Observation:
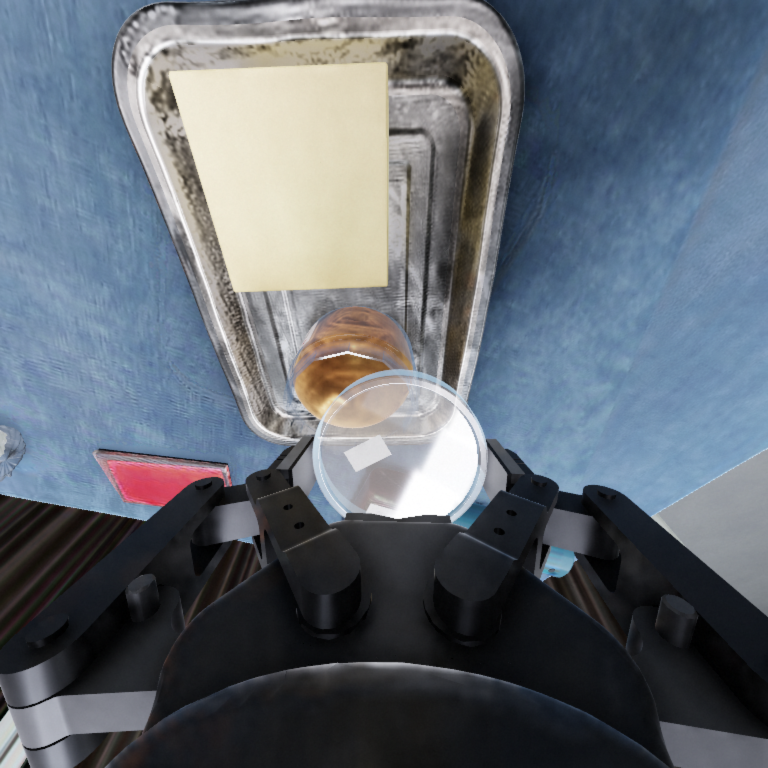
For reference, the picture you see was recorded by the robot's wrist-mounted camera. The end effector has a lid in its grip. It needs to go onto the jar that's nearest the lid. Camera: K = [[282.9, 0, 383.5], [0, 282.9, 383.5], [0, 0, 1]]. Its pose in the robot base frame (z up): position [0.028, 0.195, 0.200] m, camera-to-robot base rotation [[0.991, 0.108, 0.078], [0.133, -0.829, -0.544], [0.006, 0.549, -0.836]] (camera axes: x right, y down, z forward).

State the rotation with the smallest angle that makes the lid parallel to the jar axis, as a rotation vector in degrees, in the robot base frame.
[20, 7, 0]
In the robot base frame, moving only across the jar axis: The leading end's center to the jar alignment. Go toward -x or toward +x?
-x
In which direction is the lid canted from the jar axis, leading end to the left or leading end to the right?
right
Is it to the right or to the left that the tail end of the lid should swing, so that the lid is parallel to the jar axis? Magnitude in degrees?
right, 5 degrees
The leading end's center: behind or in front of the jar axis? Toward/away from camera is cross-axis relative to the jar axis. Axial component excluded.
behind
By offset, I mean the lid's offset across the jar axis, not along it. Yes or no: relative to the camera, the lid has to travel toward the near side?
Yes
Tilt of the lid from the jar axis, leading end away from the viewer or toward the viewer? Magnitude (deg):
away, 21 degrees
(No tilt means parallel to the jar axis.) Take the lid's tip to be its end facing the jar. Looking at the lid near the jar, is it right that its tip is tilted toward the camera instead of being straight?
No
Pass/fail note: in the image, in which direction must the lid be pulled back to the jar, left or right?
Left
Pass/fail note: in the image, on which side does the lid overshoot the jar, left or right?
Right
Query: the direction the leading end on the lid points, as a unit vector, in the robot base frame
[0.12, -0.35, -0.93]
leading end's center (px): (398, 448)
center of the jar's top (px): (351, 409)
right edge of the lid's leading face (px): (480, 454)
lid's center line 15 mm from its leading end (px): (398, 462)
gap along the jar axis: 26.7 mm
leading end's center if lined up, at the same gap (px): (346, 442)
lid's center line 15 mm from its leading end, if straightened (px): (400, 471)
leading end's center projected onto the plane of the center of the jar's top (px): (396, 415)
